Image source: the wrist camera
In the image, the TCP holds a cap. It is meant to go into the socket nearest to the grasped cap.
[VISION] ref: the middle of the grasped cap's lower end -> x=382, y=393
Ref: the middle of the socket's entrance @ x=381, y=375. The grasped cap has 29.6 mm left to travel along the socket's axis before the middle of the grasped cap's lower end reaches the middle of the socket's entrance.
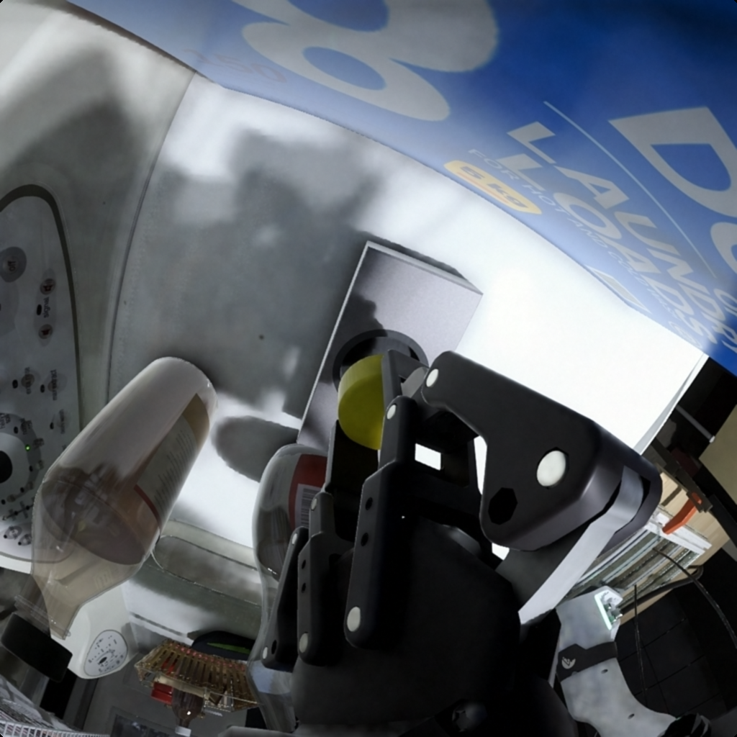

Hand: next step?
Swing the cap's back end 2.0 deg toward the camera, pivoting on its leading end. Move the cap 6.5 mm away from the camera. Then push it straight in.
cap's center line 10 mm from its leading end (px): x=383, y=406
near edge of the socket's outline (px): x=377, y=336
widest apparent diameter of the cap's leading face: 88 px
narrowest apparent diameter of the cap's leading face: 73 px
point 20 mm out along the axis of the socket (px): x=382, y=394
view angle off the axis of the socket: 28.3 deg
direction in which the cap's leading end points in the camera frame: [-0.03, -0.49, 0.87]
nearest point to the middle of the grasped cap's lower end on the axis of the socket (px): x=383, y=405
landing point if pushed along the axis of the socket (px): x=379, y=364
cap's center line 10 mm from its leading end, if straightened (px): x=383, y=405
